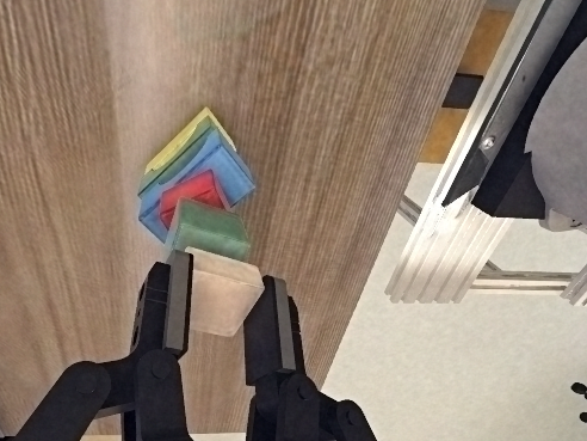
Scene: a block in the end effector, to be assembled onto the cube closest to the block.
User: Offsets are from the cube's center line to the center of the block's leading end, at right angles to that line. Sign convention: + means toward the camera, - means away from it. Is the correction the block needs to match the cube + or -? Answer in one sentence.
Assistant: The correction is +.
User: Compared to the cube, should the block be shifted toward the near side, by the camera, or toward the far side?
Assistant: Toward the near side, 6 mm.
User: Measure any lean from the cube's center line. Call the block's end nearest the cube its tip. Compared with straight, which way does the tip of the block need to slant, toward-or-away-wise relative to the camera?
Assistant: Away from the camera
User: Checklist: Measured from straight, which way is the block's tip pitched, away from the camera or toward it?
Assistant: The tip is pitched 5° toward the camera.
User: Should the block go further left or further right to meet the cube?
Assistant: left
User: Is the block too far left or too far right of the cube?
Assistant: right
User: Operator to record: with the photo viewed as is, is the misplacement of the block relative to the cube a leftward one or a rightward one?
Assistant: Rightward
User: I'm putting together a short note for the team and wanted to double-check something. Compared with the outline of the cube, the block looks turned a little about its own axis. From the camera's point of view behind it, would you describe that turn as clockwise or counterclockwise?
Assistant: Clockwise
